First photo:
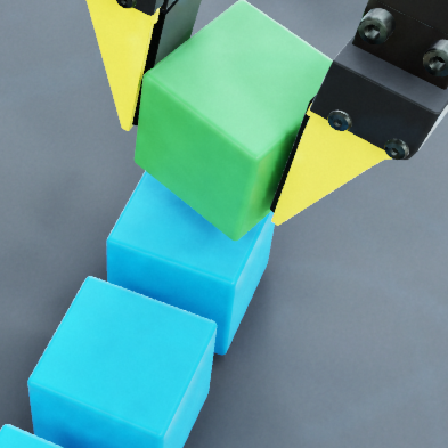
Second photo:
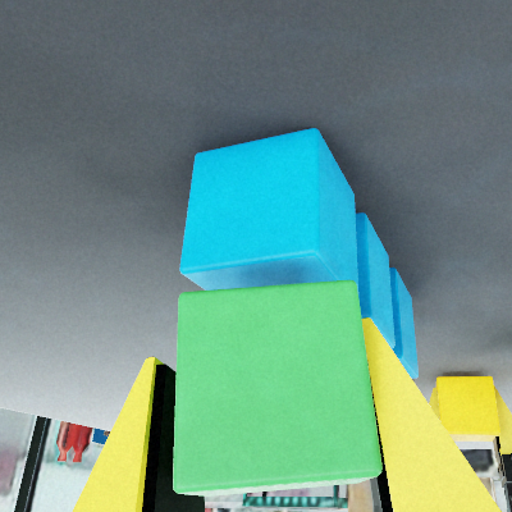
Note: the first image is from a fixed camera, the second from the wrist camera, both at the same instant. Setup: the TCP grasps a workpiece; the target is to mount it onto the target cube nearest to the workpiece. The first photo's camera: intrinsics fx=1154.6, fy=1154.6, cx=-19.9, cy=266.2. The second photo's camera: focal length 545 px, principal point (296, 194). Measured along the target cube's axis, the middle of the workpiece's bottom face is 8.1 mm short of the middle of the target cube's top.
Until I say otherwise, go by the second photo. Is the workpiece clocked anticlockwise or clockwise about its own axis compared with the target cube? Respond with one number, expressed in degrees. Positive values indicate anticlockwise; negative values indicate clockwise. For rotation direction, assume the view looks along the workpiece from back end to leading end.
-20
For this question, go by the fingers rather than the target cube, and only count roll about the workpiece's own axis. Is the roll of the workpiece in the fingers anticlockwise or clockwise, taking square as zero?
clockwise
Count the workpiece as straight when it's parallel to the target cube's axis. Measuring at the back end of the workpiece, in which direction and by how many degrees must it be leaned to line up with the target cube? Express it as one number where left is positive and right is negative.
+5°
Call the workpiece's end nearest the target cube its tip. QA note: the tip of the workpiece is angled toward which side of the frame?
Left
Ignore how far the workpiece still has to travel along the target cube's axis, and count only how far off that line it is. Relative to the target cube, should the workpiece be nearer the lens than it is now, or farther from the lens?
Farther
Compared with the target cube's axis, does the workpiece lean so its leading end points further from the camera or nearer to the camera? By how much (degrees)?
nearer, 1°
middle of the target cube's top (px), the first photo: (194, 212)
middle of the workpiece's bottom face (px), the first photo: (228, 163)
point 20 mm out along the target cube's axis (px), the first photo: (199, 152)
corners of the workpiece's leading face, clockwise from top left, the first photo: (131, 162), (223, 88), (327, 164), (234, 245)
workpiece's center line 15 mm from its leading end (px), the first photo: (238, 120)
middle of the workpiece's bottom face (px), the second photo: (271, 311)
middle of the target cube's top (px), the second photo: (274, 290)
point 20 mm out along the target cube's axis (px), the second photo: (270, 387)
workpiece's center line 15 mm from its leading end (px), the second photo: (276, 393)
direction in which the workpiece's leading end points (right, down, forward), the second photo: [-0.08, -0.87, 0.49]
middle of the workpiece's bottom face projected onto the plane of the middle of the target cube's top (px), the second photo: (273, 271)
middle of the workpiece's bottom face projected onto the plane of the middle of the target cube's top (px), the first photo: (225, 186)
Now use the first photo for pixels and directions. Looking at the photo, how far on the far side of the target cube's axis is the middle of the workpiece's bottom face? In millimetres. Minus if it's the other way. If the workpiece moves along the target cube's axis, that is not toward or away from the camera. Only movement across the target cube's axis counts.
8
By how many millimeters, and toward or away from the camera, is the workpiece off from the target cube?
8 mm away from the camera.
